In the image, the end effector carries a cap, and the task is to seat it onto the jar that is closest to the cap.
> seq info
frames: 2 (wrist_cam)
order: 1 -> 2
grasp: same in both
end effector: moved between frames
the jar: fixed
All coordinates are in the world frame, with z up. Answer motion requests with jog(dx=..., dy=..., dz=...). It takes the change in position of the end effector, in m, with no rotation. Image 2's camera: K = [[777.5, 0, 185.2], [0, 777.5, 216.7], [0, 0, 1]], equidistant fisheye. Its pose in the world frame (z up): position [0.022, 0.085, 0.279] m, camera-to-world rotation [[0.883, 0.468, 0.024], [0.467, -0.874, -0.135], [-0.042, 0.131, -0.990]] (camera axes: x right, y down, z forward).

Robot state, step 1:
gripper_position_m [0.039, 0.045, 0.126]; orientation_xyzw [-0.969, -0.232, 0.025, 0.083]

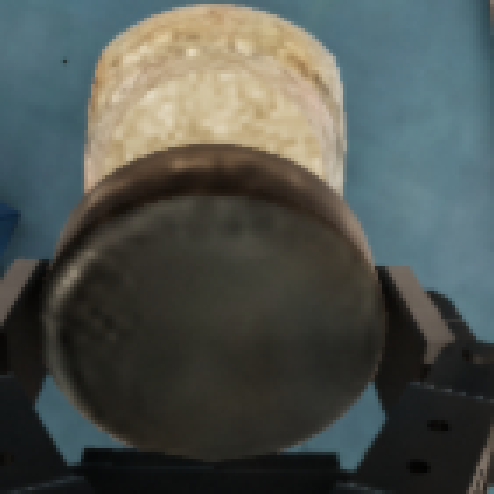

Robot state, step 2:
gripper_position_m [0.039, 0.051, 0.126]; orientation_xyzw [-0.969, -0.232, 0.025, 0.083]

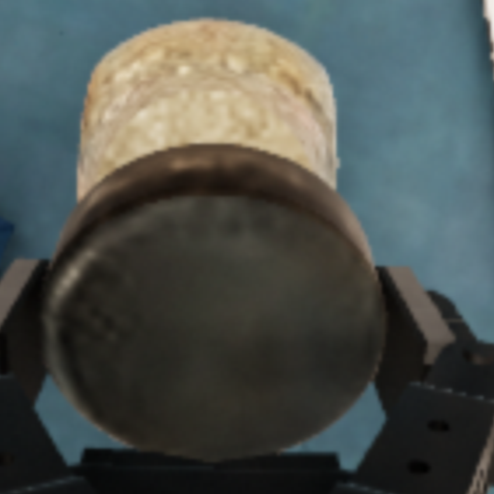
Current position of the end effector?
[0.039, 0.051, 0.126]

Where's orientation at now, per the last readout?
[-0.969, -0.232, 0.025, 0.083]

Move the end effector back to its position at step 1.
jog(dx=0.000, dy=-0.006, dz=0.000)
